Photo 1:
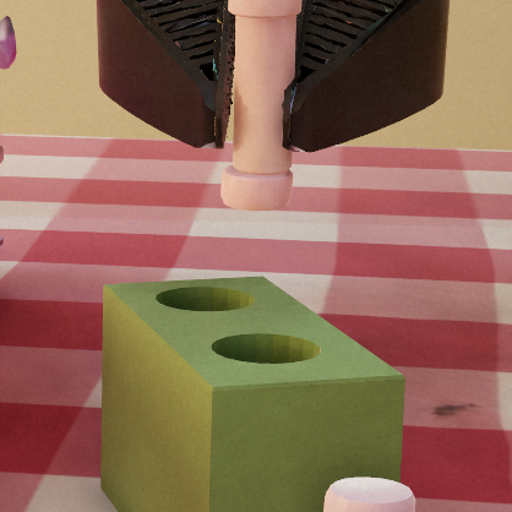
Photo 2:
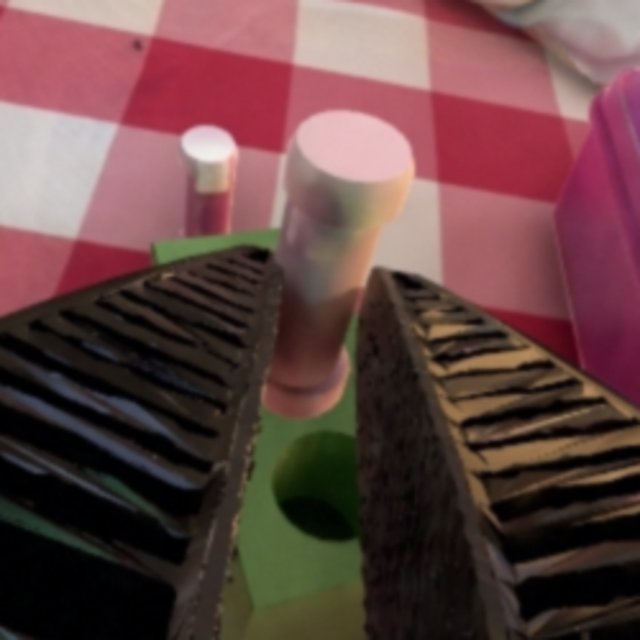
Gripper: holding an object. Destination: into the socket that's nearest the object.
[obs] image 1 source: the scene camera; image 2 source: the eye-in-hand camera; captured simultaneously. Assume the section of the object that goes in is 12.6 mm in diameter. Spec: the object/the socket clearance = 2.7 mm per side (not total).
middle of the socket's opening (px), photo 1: [205, 298]
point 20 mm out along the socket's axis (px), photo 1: [207, 191]
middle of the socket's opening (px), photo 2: [332, 483]
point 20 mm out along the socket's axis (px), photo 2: [361, 415]

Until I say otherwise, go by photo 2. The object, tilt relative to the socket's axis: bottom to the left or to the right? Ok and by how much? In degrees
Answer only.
right, 1°

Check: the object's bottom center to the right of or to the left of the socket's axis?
left

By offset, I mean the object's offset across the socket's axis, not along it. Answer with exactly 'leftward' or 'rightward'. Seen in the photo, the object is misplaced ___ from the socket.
leftward
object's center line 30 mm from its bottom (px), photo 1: [261, 35]
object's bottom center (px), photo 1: [255, 202]

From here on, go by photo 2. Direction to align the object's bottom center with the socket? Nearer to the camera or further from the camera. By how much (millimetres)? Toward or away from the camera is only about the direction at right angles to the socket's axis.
nearer, 1.7 mm
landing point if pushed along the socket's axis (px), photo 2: [275, 452]

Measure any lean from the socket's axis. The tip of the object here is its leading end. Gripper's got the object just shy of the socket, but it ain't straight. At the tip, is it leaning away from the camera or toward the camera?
Toward
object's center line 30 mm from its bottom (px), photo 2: [338, 216]
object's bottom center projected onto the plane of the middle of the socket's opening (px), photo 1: [252, 306]
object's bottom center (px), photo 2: [295, 384]
